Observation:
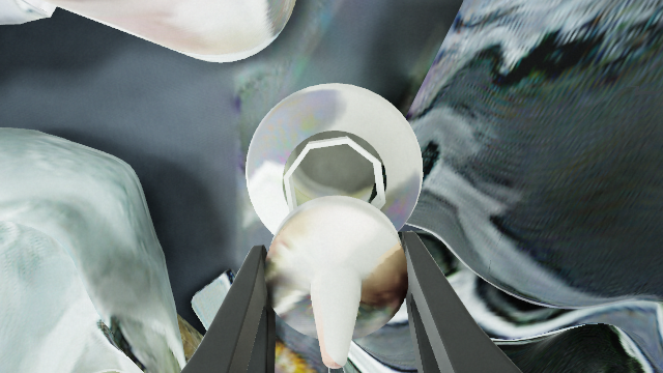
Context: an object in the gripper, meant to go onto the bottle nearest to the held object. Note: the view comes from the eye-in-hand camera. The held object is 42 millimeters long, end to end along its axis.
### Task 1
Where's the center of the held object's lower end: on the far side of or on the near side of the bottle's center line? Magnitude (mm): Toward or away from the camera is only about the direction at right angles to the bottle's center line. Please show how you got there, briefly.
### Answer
Leading end at (336, 256), bottle at (335, 190)
Gap along the axis ≈ 10.2 mm
Pushed straight on, it lands at (335, 244)
Its miss has a component of 54.3 px to the far side
Scale that way ≈ 3.17 px/mm
Offset = 54.3 / 3.17 = 17.1 mm
So: 17.1 mm to the far side

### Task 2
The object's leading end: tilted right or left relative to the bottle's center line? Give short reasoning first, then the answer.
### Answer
Leading end at (336, 256)
30 mm back along its center line: (335, 322)
If it were straight, that would be at (338, 307)
The difference has a component of 4.1 px left
At about 4.72 px/mm, that's 4.1 / 4.72 = 0.9 mm
Its back end leans asin(0.9 / 30) = 2° that way, so its leading end points right
So: right

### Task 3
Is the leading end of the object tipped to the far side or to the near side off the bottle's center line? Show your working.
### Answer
If it were straight, the object would be seen about 21° from end-on
It's seen about 28° from end-on
Its back end leans 28 - 21 = 7° to the far side, so its leading end points to the near side
So: near side

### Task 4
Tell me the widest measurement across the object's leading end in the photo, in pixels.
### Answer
131

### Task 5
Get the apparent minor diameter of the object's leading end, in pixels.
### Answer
117

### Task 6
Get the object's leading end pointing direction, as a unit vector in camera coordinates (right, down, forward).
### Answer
[0.02, -0.31, 0.95]

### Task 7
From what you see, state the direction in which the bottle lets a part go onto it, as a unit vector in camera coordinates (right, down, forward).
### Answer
[0.00, -0.19, 0.98]
